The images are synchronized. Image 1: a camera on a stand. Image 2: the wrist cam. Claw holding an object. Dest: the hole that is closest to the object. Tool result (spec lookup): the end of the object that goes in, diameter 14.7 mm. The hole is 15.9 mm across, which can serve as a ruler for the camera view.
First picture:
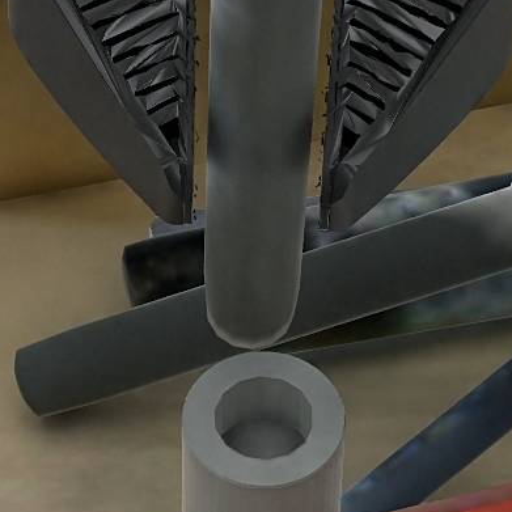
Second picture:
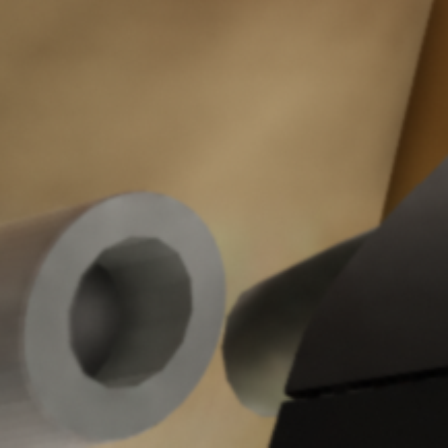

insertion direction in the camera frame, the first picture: [-0.06, 0.55, 0.83]
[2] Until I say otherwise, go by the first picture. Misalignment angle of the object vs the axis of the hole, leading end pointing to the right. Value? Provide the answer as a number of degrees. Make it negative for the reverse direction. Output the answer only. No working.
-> -1
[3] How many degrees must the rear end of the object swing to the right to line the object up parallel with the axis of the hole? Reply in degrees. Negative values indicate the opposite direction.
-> -1
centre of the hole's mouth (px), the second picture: (133, 310)
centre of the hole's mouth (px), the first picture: (263, 417)
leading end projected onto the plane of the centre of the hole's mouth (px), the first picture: (248, 384)
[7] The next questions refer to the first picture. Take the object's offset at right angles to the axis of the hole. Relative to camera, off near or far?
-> Far
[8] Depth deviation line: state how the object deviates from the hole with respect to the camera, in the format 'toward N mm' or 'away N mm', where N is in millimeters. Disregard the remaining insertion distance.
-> away 6 mm
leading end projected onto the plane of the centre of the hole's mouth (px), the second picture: (127, 377)
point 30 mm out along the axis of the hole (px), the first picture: (267, 308)
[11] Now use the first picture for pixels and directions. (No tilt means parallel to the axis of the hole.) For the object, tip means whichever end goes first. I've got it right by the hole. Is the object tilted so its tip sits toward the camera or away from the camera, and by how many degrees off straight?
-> Tip away from the camera, 9°
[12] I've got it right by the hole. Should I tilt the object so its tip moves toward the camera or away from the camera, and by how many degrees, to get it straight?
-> Tip toward the camera, 9°
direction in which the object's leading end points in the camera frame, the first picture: [-0.07, 0.41, 0.91]
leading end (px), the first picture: (249, 313)
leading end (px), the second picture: (260, 351)
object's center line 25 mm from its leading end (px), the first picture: (253, 240)
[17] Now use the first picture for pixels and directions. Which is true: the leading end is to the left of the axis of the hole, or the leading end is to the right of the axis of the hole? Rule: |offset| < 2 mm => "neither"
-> left
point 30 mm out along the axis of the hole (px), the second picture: (338, 266)
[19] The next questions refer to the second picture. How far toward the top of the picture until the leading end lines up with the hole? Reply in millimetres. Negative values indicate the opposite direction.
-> 7
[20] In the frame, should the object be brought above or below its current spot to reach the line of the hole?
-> Above
